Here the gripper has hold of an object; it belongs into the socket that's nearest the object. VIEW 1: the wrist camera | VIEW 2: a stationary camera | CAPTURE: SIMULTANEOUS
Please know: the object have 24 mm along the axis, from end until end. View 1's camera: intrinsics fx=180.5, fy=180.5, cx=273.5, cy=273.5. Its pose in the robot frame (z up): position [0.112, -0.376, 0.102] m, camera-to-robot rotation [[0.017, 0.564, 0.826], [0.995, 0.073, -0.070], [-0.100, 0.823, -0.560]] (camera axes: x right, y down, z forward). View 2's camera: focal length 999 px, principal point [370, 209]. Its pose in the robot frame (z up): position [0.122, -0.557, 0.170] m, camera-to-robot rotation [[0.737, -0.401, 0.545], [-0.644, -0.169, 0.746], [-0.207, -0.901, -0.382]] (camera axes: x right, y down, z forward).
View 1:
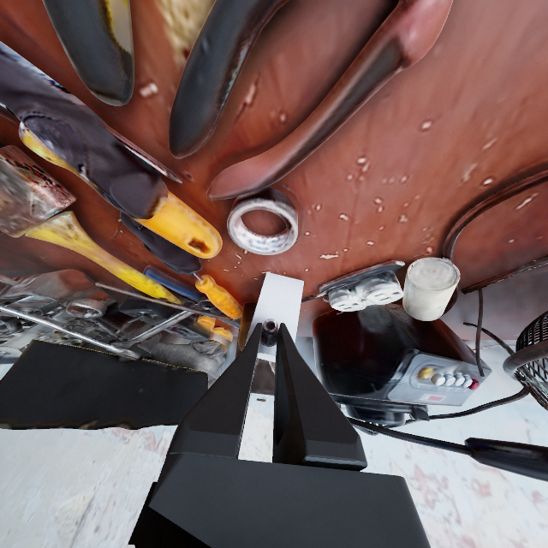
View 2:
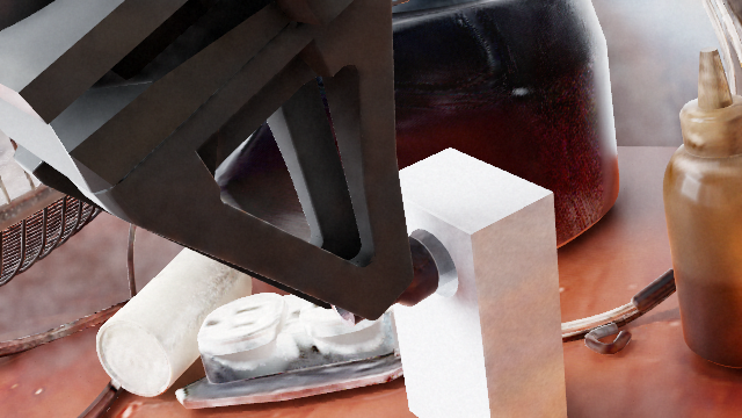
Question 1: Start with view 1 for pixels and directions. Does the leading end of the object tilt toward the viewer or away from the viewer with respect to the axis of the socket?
Toward
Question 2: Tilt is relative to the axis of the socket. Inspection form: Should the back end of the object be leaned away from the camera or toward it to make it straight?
The back end should be leaned 2° toward the camera.
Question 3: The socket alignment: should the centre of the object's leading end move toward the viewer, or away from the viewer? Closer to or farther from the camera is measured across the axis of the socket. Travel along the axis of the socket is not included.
Away
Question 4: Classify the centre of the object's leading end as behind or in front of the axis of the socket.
In front
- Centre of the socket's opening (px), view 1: [268, 335]
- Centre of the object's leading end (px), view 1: [268, 336]
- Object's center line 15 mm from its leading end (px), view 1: [270, 329]
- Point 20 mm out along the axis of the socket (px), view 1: [270, 327]
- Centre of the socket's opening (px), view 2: [432, 262]
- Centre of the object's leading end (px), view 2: [421, 261]
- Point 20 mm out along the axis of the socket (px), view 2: [366, 297]
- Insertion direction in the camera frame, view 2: [0.81, -0.38, 0.45]
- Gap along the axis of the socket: 3.2 mm
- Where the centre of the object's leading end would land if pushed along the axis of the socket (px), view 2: [431, 256]
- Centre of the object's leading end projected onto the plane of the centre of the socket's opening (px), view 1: [268, 337]
